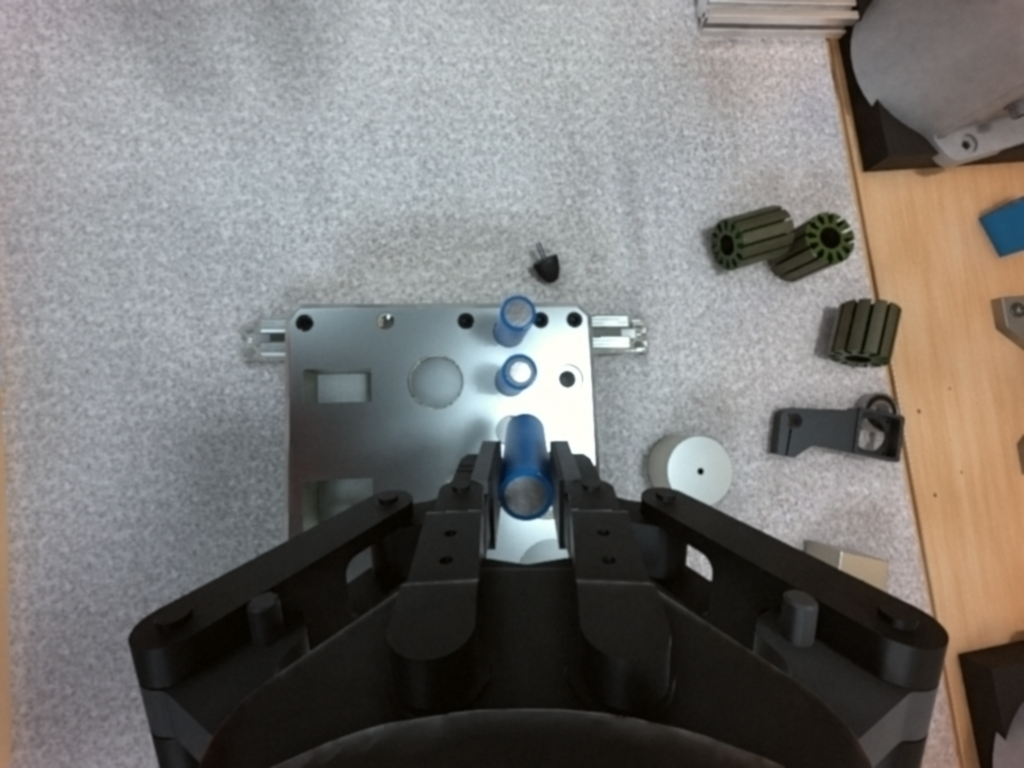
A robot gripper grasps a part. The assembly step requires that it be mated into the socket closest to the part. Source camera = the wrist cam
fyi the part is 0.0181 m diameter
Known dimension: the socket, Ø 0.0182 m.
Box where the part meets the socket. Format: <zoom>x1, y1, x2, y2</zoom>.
<zoom>430, 360, 580, 510</zoom>
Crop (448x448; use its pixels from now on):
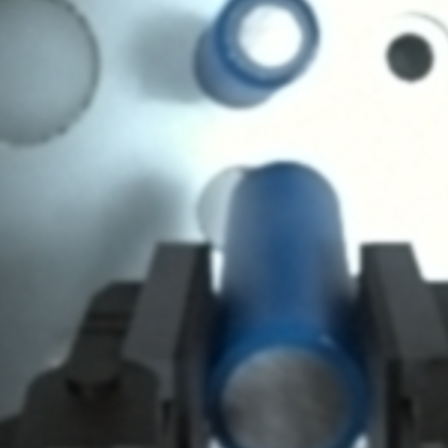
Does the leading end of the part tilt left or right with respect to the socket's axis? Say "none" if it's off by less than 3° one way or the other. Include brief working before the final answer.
Leading end at (285, 212)
50 mm back along its center line: (286, 352)
If it were straight, that would be at (343, 219)
The difference has a component of 54.4 px left
At about 8.45 px/mm, that's 54.4 / 8.45 = 6.4 mm
Its back end leans asin(6.4 / 50) = 7° that way, so its leading end points right
Final answer: Right
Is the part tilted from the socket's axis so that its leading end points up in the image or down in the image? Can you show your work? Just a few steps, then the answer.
Leading end at (285, 212)
50 mm back along its center line: (286, 352)
If it were straight, that would be at (343, 219)
The difference has a component of 135.0 px down in the image
At about 8.64 px/mm, that's 135.0 / 8.64 = 15.6 mm
Its back end leans asin(15.6 / 50) = 18° that way, so its leading end points up in the image
Final answer: Up
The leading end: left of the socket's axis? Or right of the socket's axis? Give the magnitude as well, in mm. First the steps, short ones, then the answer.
Leading end at (285, 212), socket at (246, 211)
Gap along the axis ≈ 57.9 mm
Pushed straight in, it lands at (245, 207)
Its miss has a component of 0.8 px left
Scale that way ≈ 5.02 px/mm
Offset = 0.8 / 5.02 = 0.2 mm
Final answer: Left, 0.2 mm
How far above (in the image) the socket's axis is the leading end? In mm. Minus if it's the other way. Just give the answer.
0.9
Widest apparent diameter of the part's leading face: 117 px
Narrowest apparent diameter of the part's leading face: 111 px
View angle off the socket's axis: 6°
